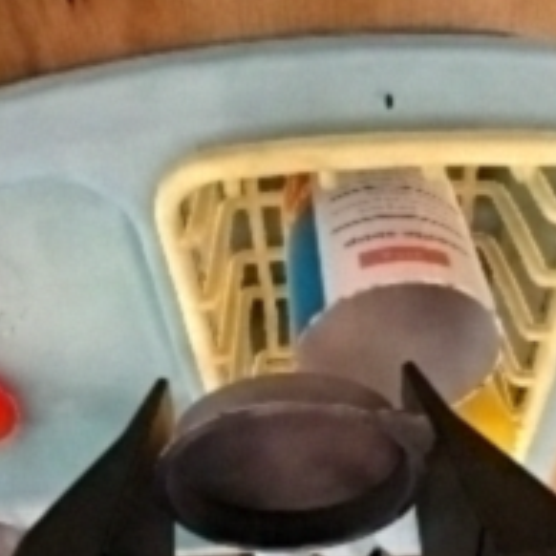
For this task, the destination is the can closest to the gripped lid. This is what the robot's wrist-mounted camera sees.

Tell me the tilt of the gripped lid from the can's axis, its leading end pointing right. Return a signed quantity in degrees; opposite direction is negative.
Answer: 0

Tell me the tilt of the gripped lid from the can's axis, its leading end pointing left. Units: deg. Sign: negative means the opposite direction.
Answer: 0

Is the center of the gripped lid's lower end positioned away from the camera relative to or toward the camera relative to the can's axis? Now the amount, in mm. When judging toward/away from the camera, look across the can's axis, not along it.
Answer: Toward, 8.6 mm

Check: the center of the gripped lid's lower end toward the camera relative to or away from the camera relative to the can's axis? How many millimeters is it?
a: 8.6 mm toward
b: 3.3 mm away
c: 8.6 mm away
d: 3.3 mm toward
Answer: a
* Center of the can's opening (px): [399, 359]
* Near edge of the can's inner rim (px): [397, 281]
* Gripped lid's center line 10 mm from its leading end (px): [290, 484]
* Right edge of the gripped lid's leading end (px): [406, 436]
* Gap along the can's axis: 33.3 mm
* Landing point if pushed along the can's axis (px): [284, 352]
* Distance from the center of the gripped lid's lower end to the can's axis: 33.4 mm
